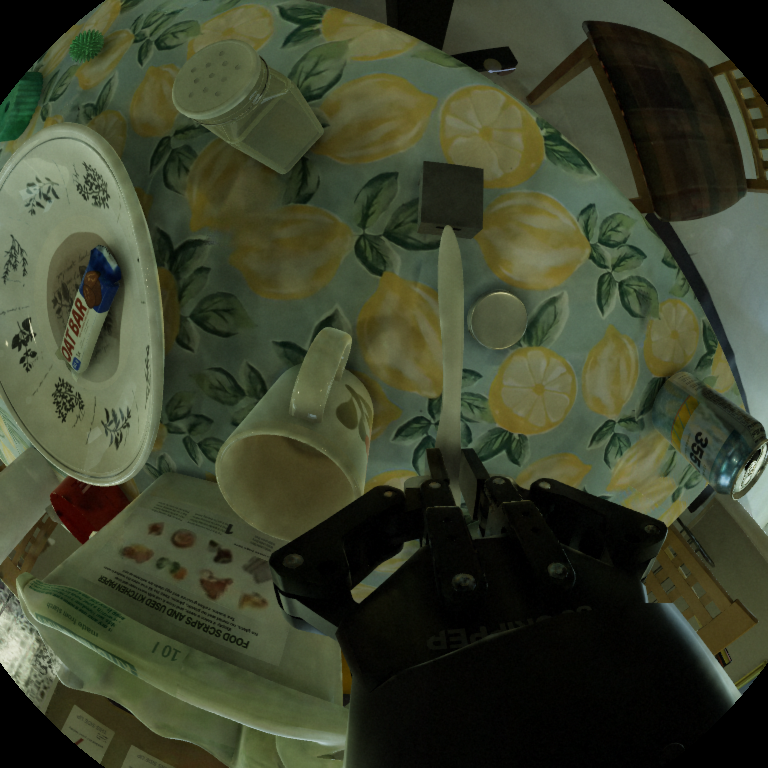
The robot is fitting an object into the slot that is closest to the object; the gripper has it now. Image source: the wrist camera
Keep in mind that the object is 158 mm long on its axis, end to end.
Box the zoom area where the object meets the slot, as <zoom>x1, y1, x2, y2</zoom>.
<zoom>390, 210, 530, 350</zoom>
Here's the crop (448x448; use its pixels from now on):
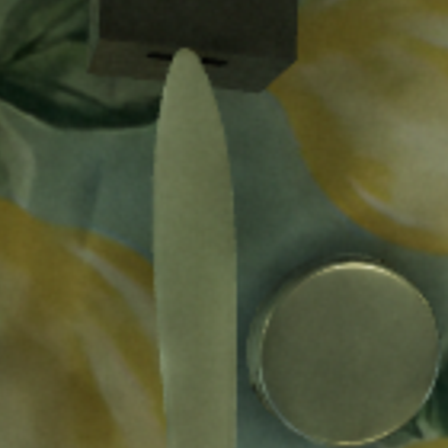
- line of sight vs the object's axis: 73.6 deg
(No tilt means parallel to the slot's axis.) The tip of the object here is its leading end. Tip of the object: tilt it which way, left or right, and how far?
5.8° to the right
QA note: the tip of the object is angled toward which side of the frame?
Left
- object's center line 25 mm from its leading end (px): (193, 208)
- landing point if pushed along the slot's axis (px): (185, 42)
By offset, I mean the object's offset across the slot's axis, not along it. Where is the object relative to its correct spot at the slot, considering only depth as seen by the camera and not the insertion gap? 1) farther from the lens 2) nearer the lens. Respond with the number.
2
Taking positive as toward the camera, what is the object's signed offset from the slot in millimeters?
+9.8 mm
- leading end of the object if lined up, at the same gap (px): (187, 65)
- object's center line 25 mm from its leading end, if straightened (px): (176, 208)
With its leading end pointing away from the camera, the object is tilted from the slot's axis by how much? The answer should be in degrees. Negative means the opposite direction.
+0.3
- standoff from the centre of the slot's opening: 1.1 mm
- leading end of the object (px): (184, 48)
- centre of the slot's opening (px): (187, 59)
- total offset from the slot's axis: 9.9 mm
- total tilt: 5.8 deg
